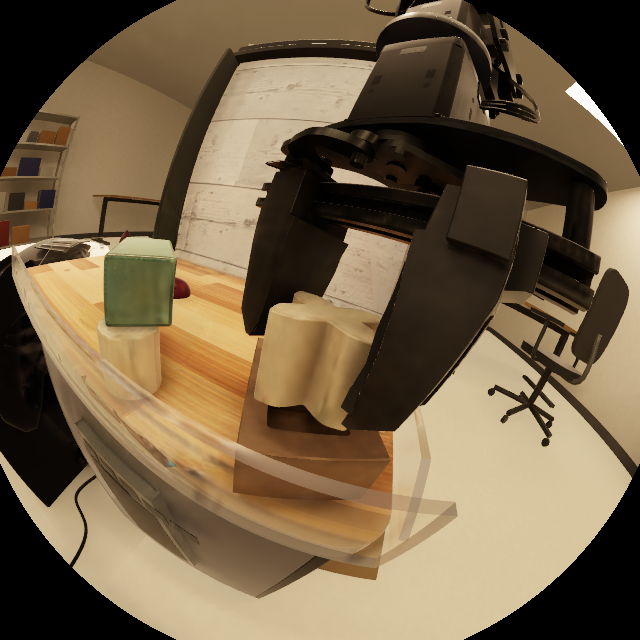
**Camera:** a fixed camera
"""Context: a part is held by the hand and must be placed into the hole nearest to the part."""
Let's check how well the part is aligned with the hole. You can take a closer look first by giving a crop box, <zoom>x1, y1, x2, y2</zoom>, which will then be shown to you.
<zoom>150, 240, 410, 500</zoom>
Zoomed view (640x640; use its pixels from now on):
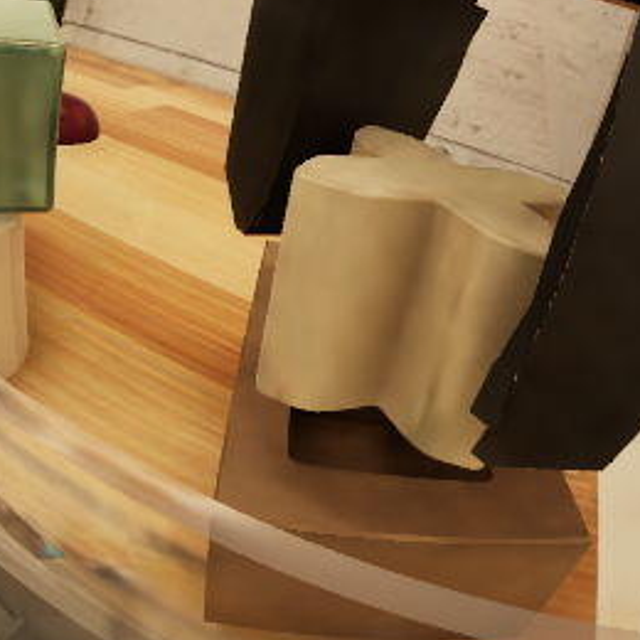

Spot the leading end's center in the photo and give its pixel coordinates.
(392,372)

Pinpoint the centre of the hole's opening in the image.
(386,408)

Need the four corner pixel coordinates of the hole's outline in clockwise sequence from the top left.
(295,339), (459,366), (496,483), (286,461)

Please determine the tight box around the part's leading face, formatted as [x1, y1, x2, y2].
[249, 293, 502, 475]

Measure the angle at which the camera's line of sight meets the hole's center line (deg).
51

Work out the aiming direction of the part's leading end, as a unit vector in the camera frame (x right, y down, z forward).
[-0.26, 0.91, 0.33]

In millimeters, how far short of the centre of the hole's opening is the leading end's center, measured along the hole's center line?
10.6 mm

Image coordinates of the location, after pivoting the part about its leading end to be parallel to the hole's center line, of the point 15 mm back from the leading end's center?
(428,261)

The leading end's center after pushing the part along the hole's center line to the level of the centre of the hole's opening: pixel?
(371,436)

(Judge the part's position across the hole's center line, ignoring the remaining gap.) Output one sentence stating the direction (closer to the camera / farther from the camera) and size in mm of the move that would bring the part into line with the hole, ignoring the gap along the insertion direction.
Move it 6.4 mm farther from the camera.

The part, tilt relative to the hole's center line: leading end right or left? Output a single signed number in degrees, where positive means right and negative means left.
0

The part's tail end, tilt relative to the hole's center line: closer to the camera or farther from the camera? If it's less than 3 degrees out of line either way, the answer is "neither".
neither

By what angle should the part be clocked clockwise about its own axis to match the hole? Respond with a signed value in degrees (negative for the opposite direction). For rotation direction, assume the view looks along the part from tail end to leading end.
-20

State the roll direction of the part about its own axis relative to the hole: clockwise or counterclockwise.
clockwise

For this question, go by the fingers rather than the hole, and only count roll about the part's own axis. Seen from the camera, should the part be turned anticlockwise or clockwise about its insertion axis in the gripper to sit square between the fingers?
Clockwise

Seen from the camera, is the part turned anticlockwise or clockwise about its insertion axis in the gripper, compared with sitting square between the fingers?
Anticlockwise

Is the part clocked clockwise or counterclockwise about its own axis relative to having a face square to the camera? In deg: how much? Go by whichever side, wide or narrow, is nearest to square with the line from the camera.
4 degrees clockwise
